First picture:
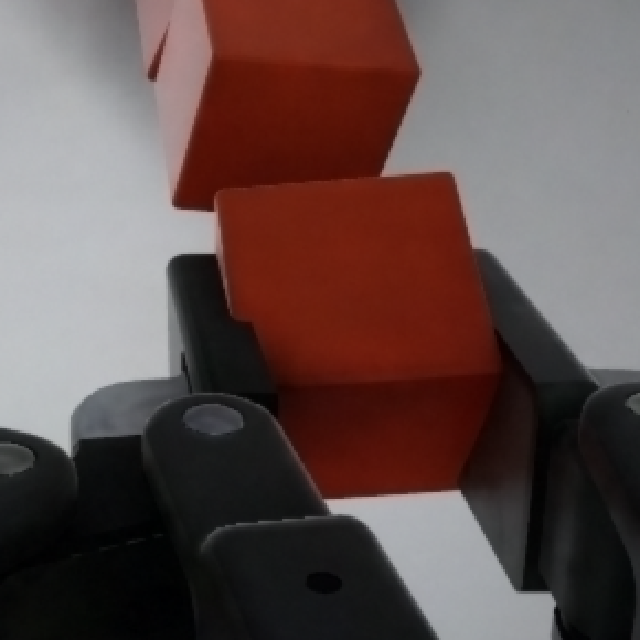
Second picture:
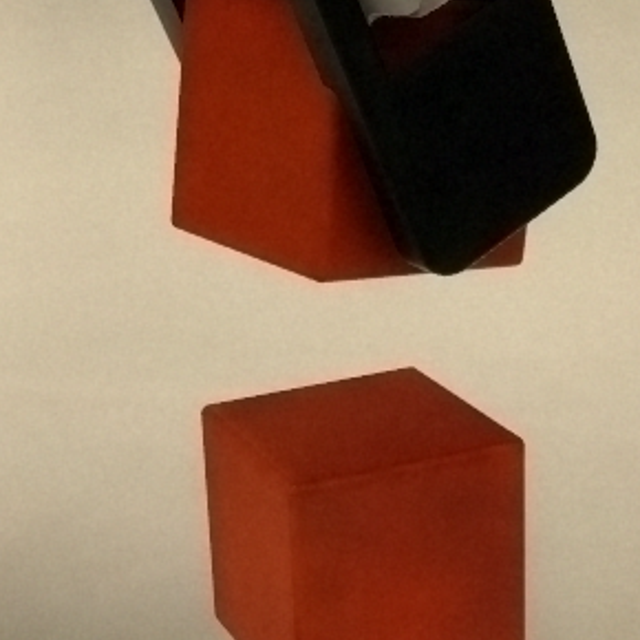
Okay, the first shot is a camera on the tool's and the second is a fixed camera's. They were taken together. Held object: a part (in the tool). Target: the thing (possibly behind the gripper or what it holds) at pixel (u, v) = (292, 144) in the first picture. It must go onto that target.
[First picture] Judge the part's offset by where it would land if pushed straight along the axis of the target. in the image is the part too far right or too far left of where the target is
too far right

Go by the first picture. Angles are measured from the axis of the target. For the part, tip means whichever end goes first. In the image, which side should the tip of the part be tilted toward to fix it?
Left

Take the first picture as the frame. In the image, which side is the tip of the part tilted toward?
Right

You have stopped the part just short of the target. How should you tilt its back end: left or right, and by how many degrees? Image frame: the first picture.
Right, 3°

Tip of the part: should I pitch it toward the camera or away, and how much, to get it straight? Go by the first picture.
Away, 8°

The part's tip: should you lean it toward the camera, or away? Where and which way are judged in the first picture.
away

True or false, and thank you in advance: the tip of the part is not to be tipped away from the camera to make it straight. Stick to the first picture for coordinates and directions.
False

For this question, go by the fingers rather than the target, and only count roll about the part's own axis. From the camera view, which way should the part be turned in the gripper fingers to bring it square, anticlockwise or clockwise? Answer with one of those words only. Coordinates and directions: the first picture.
clockwise

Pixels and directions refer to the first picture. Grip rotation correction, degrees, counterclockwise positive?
-5°

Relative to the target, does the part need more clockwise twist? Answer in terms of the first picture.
Yes.

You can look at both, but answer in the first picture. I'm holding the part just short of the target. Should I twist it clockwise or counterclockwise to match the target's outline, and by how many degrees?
Clockwise, 14 degrees.
